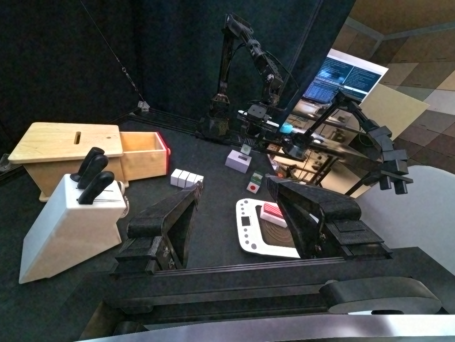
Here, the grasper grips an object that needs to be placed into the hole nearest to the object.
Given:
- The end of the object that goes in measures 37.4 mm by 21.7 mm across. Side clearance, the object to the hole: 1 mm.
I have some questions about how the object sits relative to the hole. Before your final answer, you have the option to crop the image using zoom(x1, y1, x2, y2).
zoom(200, 100, 300, 200)
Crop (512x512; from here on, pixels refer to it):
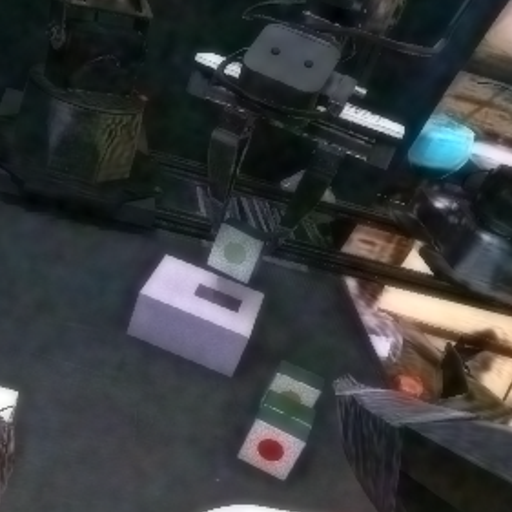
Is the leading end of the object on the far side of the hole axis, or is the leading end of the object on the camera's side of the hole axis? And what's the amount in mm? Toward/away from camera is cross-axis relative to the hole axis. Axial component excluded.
Hard to tell from this view: probably between 14 mm to the camera's side and 0 mm. I'd look again from closer, or from another side.
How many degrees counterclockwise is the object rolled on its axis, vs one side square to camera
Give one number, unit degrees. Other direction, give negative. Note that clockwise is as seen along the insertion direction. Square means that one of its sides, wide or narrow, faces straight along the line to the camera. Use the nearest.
-10
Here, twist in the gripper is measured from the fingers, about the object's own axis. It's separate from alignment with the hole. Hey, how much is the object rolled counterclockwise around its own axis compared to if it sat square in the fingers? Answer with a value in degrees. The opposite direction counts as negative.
-4
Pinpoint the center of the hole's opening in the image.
(218, 297)
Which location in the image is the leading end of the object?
(230, 270)
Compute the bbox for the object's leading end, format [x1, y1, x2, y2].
[206, 257, 255, 284]
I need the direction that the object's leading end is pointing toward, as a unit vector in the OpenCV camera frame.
[-0.28, 0.79, 0.55]
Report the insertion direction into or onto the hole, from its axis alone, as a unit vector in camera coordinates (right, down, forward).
[-0.27, 0.78, 0.57]
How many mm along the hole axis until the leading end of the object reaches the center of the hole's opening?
29 mm
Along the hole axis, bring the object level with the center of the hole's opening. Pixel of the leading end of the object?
(218, 300)
